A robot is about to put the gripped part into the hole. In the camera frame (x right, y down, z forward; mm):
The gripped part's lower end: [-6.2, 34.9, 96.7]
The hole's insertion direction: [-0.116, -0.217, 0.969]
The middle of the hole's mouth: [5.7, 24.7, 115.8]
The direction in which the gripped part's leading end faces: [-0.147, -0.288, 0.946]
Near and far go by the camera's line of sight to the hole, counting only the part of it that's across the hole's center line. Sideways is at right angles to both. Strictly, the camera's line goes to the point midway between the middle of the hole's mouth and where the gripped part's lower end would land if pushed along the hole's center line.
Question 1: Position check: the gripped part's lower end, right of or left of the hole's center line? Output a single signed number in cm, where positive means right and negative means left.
-1.5
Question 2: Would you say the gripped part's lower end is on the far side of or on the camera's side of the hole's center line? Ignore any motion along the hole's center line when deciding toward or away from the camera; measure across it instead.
Far side
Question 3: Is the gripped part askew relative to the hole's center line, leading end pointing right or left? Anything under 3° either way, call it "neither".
neither
